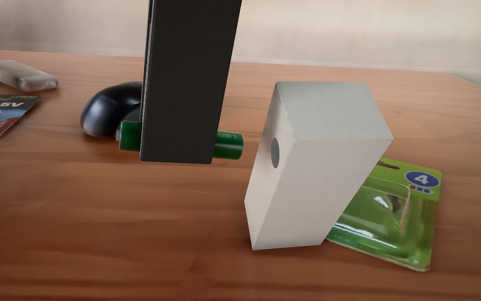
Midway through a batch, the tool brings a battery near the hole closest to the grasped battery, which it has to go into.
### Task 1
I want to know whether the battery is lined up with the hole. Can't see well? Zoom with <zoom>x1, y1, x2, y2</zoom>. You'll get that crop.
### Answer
<zoom>190, 80, 310, 200</zoom>
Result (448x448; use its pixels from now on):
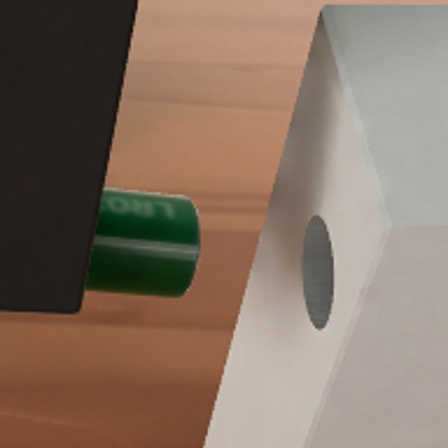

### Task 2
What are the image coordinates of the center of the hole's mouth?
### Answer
(317, 272)

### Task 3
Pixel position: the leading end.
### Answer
(185, 247)

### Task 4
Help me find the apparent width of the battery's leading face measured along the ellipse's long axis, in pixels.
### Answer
102

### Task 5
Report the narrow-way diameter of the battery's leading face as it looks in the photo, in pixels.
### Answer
33

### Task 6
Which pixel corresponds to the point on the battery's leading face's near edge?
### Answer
(202, 247)

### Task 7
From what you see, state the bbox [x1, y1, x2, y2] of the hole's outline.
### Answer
[302, 215, 334, 329]

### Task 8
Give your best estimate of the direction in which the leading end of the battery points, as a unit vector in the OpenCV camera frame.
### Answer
[0.94, 0.08, 0.32]

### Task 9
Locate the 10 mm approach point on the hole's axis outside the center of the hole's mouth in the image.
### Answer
(220, 275)

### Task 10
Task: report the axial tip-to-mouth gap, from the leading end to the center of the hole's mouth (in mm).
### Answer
13

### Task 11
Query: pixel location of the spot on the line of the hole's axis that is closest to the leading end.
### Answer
(192, 276)

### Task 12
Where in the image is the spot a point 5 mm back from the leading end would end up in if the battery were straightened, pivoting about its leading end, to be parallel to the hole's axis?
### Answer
(136, 249)

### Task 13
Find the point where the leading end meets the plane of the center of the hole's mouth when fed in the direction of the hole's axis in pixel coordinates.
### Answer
(306, 244)

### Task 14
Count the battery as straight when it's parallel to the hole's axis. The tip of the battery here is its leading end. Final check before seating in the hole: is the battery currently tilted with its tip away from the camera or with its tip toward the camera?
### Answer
It is tilted with its tip 8.1° away from the camera.

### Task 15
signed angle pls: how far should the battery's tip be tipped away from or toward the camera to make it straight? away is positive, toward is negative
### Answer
-8.1°

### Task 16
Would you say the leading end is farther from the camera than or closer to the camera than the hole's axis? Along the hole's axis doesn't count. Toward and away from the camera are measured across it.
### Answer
farther

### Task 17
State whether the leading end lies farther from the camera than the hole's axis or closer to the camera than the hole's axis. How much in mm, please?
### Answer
4 mm farther

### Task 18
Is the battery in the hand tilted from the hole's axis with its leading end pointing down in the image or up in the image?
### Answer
down

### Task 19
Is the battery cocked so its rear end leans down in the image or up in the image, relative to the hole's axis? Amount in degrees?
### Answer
6.4° up
